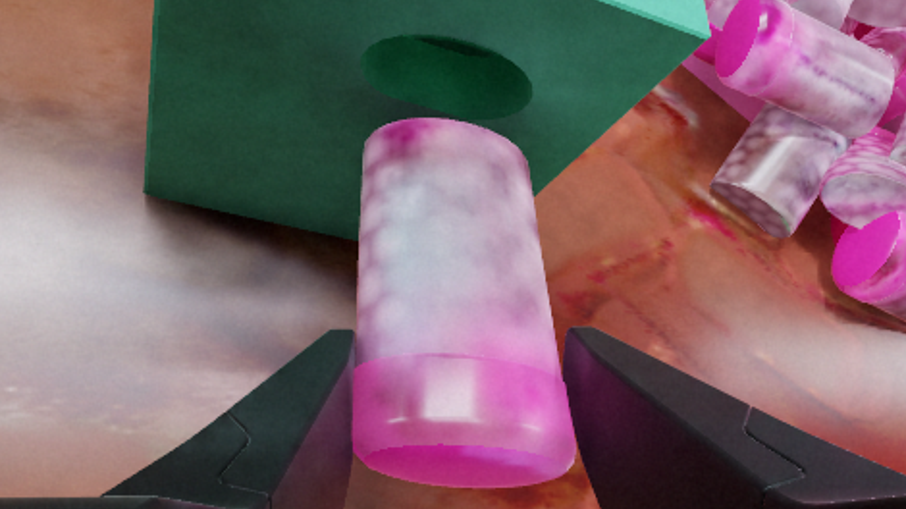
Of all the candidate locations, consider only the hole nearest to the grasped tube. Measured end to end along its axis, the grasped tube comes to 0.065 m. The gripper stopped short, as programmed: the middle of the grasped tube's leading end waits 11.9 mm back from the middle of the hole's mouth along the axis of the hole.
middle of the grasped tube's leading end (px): x=449, y=153
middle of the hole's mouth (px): x=450, y=77
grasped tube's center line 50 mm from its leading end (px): x=464, y=382
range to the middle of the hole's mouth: 14.0 cm
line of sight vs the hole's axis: 49°
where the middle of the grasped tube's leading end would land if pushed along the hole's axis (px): x=451, y=107
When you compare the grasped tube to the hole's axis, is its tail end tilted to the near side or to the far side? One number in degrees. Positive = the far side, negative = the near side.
-7
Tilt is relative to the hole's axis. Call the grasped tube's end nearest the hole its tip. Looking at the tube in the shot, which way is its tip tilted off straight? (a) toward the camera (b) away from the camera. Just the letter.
b
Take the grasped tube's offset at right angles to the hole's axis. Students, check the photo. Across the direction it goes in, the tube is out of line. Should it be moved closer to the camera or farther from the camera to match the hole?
Closer
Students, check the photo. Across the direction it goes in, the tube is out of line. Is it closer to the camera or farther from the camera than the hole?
Farther
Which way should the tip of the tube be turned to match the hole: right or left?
Right
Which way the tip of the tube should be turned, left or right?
It should be turned to the right.
